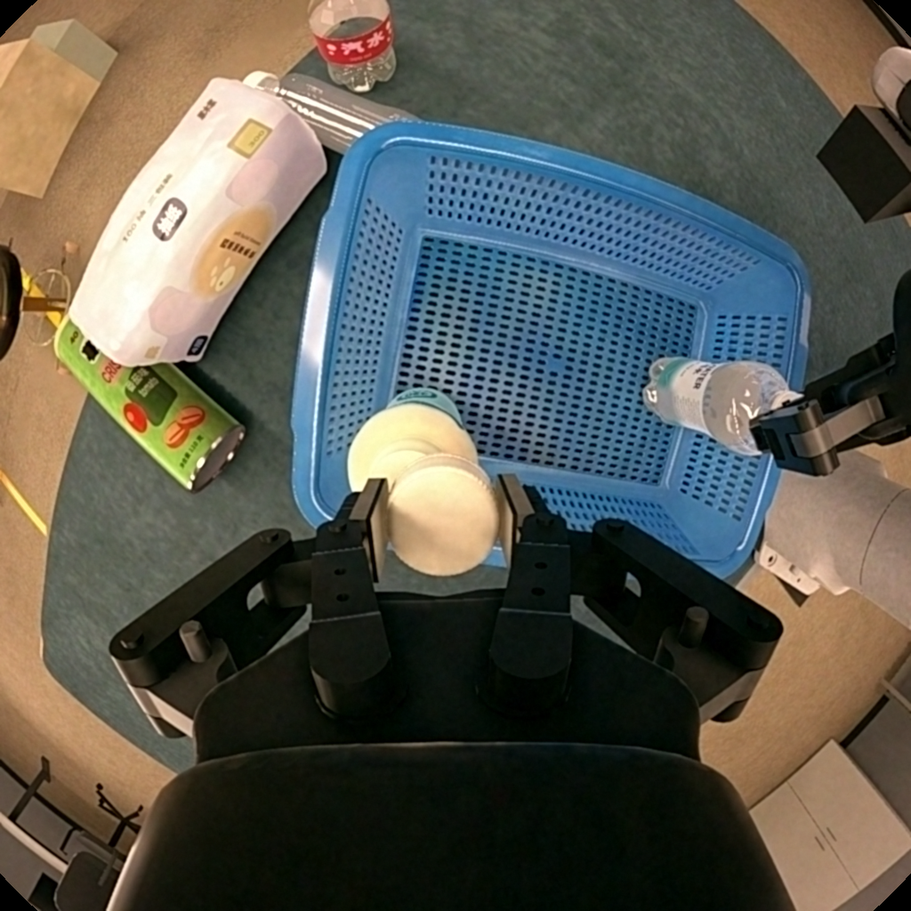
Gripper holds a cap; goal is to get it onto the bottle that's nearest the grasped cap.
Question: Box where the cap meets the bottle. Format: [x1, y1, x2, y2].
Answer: [310, 370, 570, 630]
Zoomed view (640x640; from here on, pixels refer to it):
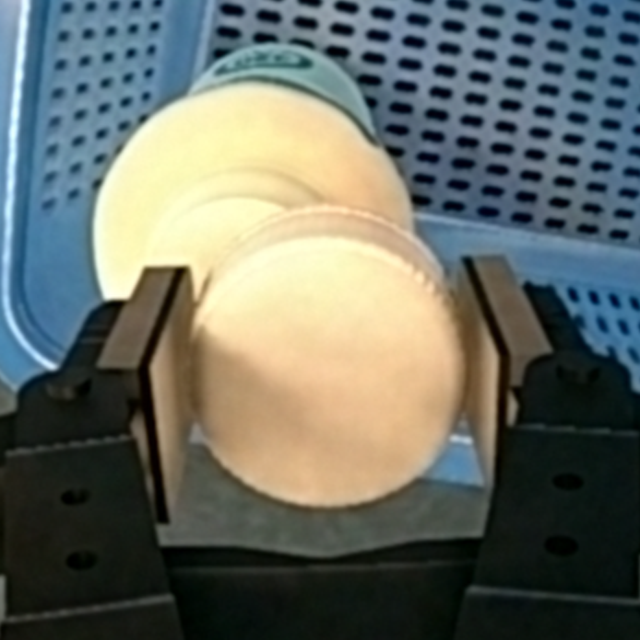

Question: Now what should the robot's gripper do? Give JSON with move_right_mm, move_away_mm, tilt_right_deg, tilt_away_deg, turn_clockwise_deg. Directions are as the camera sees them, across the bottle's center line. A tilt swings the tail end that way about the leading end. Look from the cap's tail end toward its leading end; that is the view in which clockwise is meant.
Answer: {"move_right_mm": -13.9, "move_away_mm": 2.8, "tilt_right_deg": 1, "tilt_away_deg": 2, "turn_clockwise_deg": 0}

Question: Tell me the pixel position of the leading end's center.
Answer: (326,332)

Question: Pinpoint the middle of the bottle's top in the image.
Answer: (242,298)

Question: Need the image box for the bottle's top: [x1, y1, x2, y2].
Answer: [142, 199, 343, 390]

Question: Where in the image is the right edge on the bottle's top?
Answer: (344,307)

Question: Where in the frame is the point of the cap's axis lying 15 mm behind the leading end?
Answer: (326,367)

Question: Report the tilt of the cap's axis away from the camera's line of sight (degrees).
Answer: 18

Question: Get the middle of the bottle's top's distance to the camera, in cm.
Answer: 17.9 cm

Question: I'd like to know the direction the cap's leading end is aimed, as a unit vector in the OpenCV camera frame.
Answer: [-0.03, -0.20, 0.98]

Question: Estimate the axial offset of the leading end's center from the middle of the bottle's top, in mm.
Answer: 20

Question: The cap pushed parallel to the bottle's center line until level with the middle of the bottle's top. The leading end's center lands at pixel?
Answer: (325,289)

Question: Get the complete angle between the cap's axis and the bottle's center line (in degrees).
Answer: 2
